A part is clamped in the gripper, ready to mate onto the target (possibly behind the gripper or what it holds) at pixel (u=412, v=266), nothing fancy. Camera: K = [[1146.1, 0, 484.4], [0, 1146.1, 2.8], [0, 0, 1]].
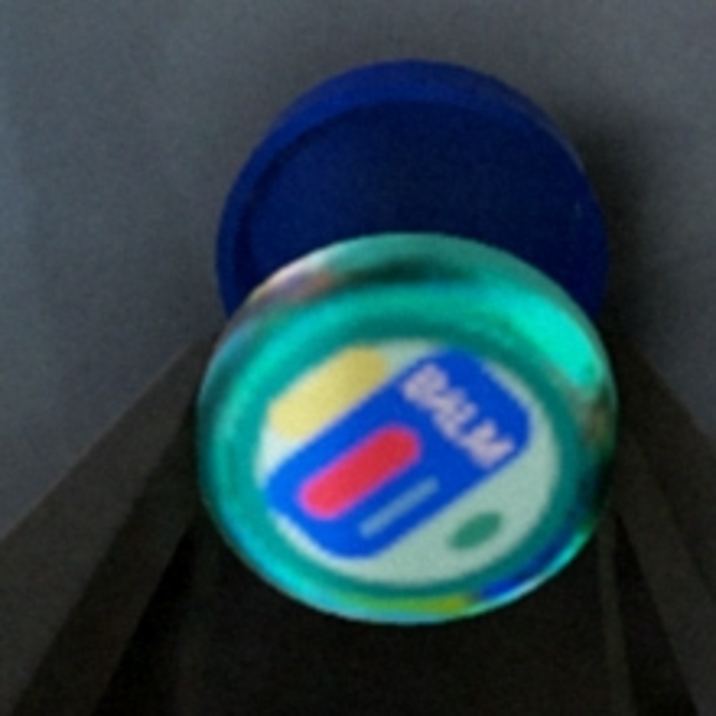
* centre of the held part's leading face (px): (410, 414)
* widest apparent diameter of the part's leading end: 409 px
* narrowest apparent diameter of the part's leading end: 337 px
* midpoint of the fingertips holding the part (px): (412, 389)
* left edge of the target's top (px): (212, 257)
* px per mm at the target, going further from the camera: 10.1
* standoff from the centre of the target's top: 3.6 mm
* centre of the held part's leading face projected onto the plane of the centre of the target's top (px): (411, 389)
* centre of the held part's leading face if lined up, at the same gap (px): (410, 288)
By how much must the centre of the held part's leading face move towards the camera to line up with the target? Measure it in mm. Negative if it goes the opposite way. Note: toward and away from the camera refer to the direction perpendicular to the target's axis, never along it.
12.6
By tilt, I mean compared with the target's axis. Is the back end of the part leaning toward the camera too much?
No
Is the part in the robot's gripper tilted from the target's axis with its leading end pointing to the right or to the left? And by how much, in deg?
left, 1 degree
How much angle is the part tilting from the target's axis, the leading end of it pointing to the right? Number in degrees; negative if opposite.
-1
